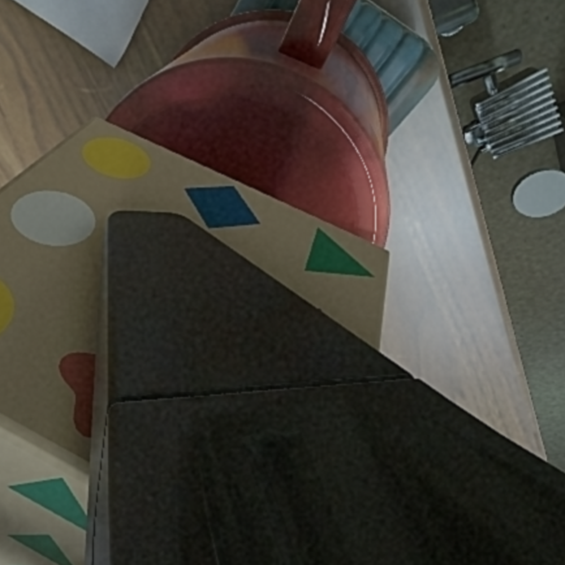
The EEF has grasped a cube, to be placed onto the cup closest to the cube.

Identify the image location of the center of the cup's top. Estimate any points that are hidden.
(221, 227)
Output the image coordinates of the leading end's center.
(192, 286)
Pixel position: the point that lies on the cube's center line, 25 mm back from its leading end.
(144, 372)
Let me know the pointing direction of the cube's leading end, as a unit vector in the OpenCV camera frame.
[0.38, -0.61, 0.69]
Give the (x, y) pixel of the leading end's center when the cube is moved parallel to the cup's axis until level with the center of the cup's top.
(219, 228)
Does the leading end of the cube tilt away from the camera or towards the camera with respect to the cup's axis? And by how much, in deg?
10° towards
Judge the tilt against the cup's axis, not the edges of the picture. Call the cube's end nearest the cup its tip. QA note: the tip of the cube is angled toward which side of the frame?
Right
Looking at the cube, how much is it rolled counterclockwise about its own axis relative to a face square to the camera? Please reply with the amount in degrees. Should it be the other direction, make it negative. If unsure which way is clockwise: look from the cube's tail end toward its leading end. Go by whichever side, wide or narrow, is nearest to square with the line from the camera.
4
